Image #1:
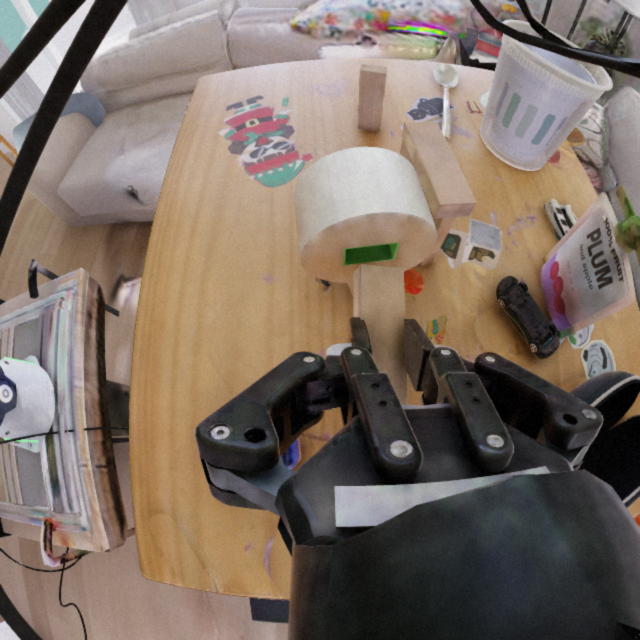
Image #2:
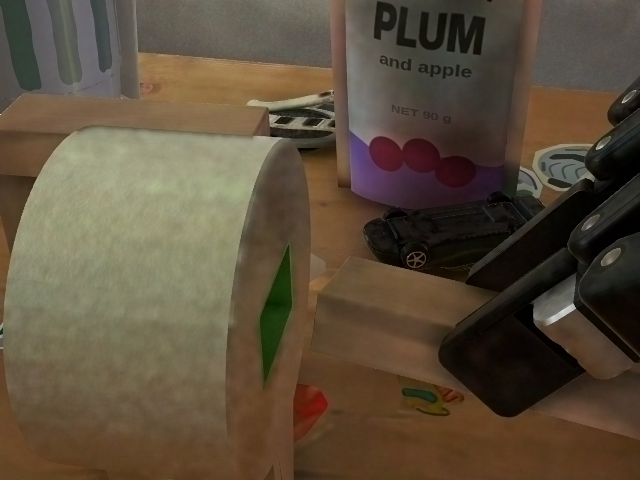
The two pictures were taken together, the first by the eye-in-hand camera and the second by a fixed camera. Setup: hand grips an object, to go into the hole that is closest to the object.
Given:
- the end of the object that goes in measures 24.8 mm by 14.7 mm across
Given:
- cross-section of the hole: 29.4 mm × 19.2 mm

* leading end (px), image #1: [378, 270]
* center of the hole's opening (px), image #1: [370, 254]
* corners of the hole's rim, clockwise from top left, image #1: [345, 249], [397, 243], [392, 259], [345, 264]
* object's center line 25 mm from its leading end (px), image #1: [379, 314]
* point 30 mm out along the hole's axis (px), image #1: [380, 302]
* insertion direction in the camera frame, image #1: [-0.12, -0.95, 0.30]
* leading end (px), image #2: [330, 301]
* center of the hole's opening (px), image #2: [277, 311]
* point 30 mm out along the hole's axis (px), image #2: [404, 324]
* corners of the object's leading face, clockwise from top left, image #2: [349, 254], [341, 308], [309, 351], [317, 293]
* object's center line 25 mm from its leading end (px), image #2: [435, 328]
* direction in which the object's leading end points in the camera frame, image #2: [-0.94, -0.23, 0.25]
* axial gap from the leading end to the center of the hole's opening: 12.4 mm
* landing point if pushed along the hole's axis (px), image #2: [278, 296]
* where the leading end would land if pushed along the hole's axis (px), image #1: [373, 251]
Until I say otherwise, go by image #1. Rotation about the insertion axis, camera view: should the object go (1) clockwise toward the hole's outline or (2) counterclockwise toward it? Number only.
2
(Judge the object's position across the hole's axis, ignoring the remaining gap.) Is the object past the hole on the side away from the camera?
No
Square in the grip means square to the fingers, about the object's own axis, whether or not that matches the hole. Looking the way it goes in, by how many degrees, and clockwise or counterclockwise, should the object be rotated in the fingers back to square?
It should be rotated 10° counterclockwise back to square.
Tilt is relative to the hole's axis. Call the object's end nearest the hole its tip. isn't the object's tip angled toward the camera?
yes
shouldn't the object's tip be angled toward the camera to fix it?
no
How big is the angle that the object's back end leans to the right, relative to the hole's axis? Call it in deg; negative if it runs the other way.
-9
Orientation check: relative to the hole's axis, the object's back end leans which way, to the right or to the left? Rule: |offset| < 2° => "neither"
left
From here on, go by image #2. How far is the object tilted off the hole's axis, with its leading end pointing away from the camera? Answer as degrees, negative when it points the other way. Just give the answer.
+4
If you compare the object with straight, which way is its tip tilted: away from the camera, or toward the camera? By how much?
Away from the camera, 4 degrees
